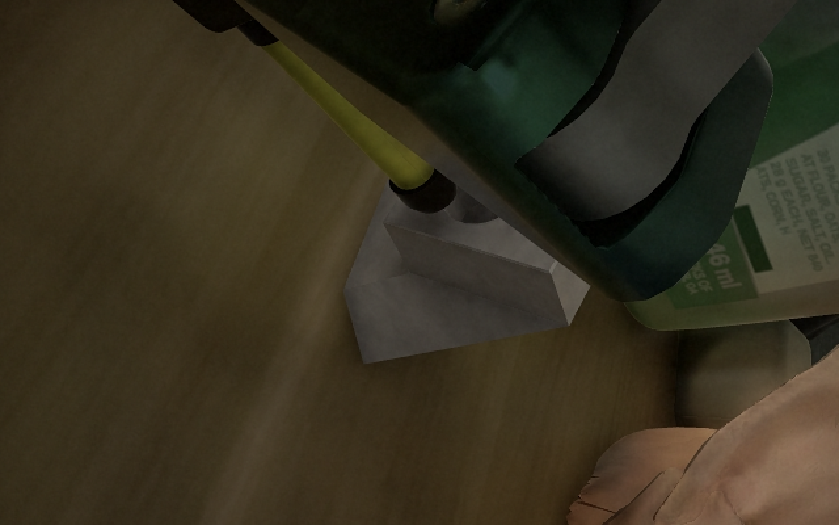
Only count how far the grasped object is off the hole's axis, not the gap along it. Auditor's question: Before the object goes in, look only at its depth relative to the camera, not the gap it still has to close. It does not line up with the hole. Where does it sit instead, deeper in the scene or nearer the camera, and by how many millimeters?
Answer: Nearer the camera, 1.5 mm
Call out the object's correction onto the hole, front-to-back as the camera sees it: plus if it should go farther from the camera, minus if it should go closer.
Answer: +1.5 mm
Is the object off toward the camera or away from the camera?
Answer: toward the camera
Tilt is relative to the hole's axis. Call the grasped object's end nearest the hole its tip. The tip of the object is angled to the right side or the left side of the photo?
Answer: It is angled to the right side.
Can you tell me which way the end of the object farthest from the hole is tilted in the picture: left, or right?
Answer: Left
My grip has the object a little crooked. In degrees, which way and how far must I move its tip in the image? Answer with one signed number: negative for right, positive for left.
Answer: 9°
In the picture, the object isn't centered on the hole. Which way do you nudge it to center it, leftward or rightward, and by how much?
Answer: Rightward, 9.6 mm
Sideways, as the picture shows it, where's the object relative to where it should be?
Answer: Too far left
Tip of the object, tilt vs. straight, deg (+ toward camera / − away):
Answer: 6°
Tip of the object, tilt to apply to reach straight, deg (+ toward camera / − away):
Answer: -6°
